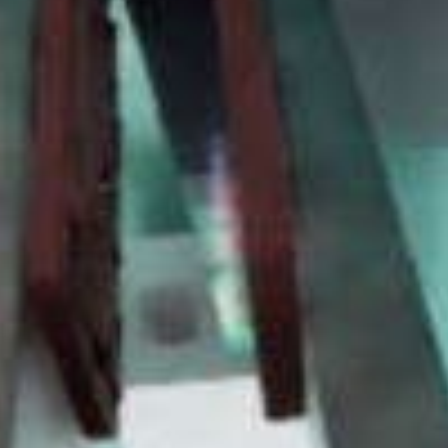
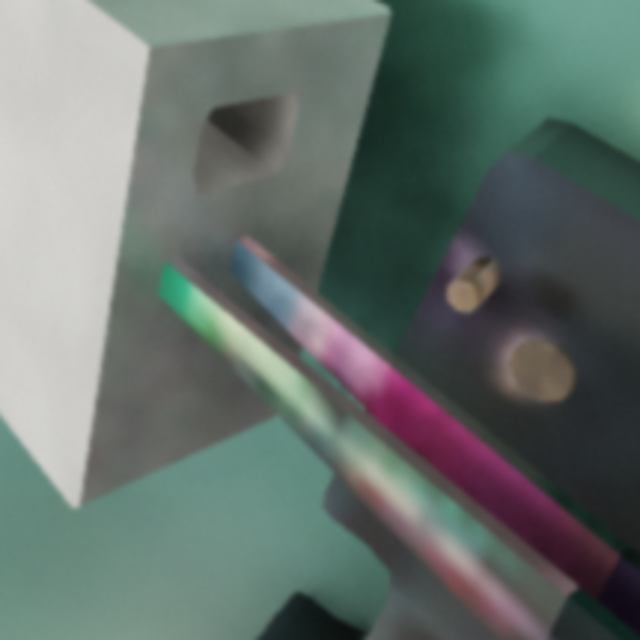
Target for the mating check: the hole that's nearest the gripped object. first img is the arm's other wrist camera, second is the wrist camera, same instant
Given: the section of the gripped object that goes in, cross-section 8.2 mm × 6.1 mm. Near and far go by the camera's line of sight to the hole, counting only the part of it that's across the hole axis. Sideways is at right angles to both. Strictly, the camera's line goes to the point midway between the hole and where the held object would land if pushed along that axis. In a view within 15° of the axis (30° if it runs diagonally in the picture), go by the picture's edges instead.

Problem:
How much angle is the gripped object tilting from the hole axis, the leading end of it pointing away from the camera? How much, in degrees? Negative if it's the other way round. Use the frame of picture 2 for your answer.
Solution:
-0.6

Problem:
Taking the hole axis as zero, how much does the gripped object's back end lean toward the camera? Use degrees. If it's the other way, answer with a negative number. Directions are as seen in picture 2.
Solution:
-0.6

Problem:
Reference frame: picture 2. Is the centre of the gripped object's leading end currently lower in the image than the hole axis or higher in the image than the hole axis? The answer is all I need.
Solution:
lower

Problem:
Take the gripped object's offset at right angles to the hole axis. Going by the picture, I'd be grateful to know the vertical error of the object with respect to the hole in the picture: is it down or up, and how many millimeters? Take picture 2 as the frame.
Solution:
Down, 9 mm
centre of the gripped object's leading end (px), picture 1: [240, 322]
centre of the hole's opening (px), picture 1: [167, 314]
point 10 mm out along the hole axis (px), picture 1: [155, 276]
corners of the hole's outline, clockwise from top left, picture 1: [140, 286], [193, 281], [196, 342], [141, 348]
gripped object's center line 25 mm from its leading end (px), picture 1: [218, 215]
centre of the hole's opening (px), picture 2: [246, 143]
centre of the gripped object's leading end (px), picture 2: [203, 263]
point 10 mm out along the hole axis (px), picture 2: [333, 210]
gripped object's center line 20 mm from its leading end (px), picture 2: [379, 422]
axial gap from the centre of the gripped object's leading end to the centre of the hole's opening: 1 mm
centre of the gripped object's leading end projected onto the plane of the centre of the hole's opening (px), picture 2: [196, 257]
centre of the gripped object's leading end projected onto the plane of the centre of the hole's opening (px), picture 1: [240, 325]

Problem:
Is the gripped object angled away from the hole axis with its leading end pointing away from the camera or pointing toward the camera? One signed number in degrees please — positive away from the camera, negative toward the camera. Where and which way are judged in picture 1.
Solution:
-0.7
